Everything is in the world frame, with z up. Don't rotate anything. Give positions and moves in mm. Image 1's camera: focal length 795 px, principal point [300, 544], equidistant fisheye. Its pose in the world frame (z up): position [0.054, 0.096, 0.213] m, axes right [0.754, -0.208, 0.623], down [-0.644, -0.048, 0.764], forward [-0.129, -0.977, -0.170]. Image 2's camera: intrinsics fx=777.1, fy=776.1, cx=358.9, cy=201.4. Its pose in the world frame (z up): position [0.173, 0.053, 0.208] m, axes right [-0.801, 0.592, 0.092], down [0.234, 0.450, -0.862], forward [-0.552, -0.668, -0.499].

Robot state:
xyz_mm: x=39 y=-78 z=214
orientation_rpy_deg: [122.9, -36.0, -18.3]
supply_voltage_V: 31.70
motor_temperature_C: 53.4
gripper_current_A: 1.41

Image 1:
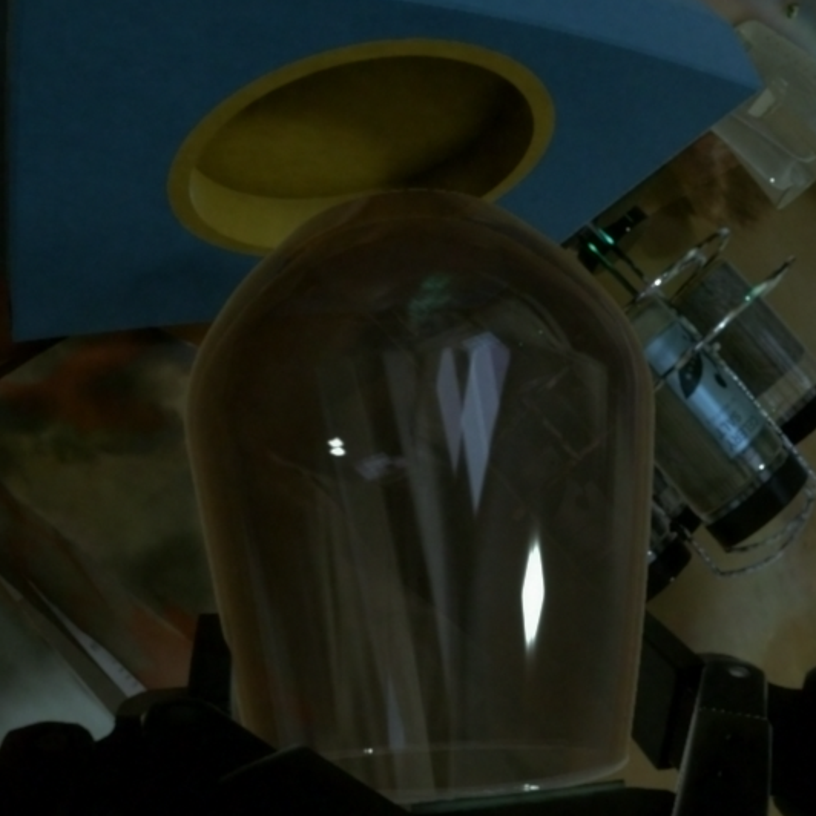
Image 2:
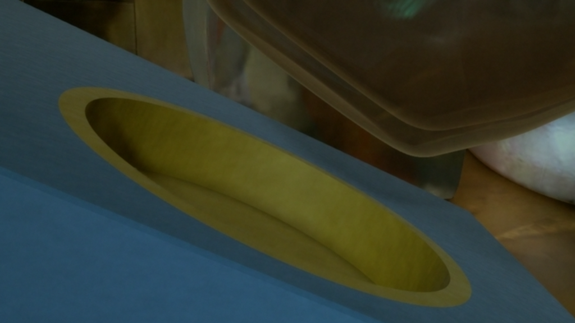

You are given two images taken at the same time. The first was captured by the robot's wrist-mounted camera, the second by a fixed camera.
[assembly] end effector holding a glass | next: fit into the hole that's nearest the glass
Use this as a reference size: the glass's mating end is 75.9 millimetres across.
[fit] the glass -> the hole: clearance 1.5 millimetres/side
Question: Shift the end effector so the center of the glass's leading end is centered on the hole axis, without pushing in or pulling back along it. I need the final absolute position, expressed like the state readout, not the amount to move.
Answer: x=36 y=-77 z=213
